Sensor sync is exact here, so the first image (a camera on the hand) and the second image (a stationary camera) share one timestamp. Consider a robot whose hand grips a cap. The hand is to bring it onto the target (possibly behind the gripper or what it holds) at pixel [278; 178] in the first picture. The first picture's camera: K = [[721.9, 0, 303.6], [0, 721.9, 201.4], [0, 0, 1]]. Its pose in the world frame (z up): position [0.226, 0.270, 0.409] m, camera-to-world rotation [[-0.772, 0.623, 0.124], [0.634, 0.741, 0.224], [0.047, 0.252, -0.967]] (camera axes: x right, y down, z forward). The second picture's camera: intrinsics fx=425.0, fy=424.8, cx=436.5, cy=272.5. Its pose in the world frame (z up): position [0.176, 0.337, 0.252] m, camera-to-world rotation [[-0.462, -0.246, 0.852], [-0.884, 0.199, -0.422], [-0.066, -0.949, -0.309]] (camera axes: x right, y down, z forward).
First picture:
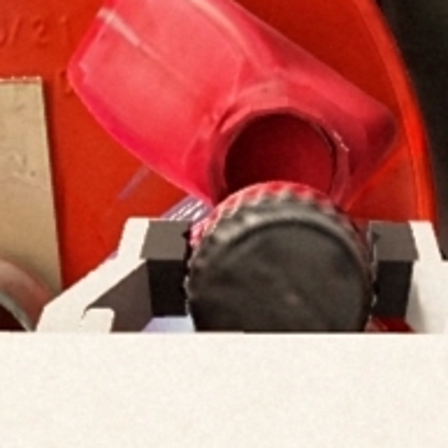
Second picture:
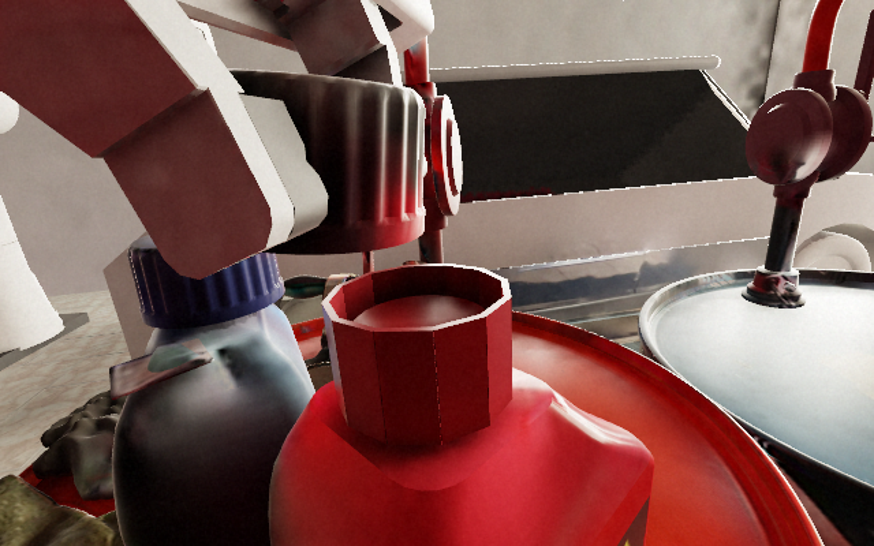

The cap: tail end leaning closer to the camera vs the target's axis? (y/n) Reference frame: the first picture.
yes
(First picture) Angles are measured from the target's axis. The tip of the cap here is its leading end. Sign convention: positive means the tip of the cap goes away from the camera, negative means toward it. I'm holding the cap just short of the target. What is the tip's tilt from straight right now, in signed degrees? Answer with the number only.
7.8
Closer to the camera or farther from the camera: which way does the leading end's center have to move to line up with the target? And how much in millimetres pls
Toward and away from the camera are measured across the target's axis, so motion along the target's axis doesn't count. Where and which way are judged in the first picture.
closer, 20.3 mm
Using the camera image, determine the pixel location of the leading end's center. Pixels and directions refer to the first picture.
(279, 269)
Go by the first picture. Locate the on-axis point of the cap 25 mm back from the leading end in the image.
(280, 293)
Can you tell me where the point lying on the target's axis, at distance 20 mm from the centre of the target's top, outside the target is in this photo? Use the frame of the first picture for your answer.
(280, 196)
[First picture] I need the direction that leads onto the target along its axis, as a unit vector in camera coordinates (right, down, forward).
[-0.05, -0.25, 0.97]
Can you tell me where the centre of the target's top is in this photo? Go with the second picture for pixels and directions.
(417, 290)
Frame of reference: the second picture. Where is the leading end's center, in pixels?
(316, 222)
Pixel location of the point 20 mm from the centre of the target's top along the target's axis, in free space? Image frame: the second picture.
(408, 193)
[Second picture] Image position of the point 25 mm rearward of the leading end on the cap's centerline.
(312, 91)
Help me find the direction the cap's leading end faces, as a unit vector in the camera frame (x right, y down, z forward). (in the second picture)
[-0.07, 0.94, 0.33]
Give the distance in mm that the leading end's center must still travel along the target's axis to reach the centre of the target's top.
14.7 mm
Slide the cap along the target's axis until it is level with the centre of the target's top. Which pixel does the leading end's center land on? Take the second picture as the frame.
(326, 289)
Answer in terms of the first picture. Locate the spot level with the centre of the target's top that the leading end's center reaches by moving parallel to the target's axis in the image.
(279, 251)
